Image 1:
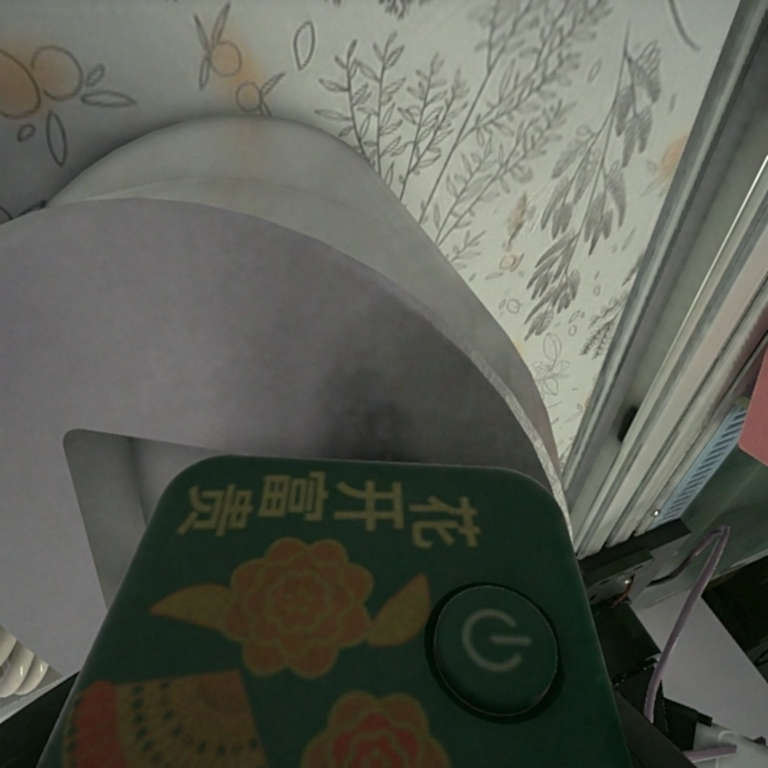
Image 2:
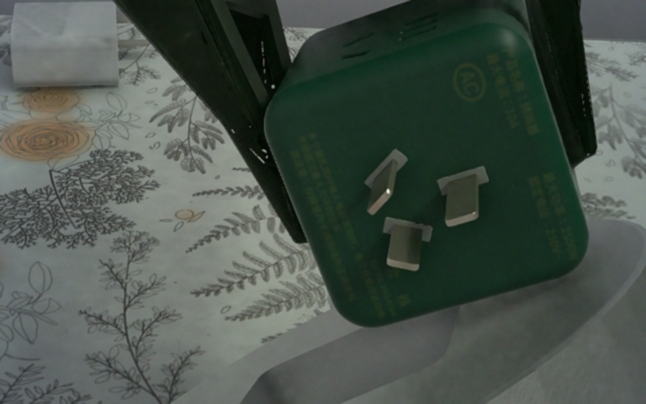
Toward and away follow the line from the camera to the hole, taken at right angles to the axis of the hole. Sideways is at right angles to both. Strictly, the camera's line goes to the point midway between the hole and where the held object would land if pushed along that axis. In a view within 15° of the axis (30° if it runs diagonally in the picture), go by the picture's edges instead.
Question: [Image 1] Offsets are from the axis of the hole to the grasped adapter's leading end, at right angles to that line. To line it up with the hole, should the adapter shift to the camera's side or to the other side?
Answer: the other side
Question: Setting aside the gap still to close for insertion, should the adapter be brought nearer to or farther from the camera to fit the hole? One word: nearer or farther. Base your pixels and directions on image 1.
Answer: farther
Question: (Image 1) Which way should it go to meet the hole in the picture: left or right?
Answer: Left
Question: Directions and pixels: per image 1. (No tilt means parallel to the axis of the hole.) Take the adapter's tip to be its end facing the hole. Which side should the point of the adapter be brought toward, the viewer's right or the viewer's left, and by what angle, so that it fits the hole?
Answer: The viewer's right, 12°
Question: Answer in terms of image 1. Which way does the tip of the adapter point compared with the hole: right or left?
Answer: Left
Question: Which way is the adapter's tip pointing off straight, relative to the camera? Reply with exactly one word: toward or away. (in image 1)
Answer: toward
